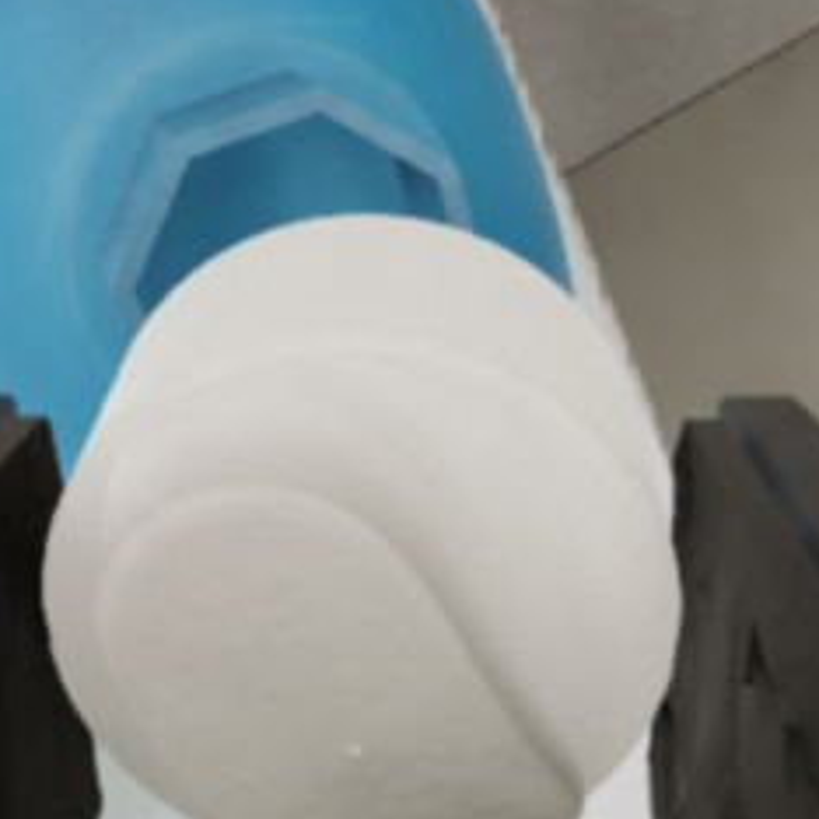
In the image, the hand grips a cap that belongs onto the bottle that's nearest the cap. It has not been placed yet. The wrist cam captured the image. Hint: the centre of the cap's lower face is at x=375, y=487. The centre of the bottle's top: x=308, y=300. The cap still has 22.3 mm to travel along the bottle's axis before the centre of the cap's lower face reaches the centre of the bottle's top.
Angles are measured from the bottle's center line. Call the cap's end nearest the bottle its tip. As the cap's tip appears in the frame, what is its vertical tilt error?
Tip tilted up
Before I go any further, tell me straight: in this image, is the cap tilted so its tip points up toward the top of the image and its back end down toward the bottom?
Yes
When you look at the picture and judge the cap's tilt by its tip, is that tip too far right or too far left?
The tip is too far right.
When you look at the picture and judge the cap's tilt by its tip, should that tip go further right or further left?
The tip should go further left.
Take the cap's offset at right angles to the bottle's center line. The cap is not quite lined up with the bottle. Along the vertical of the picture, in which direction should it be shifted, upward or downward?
Upward
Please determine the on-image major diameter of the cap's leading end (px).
540 px
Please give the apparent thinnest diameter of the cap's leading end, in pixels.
483 px
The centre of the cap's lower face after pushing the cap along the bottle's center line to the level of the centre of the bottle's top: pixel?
x=303, y=386
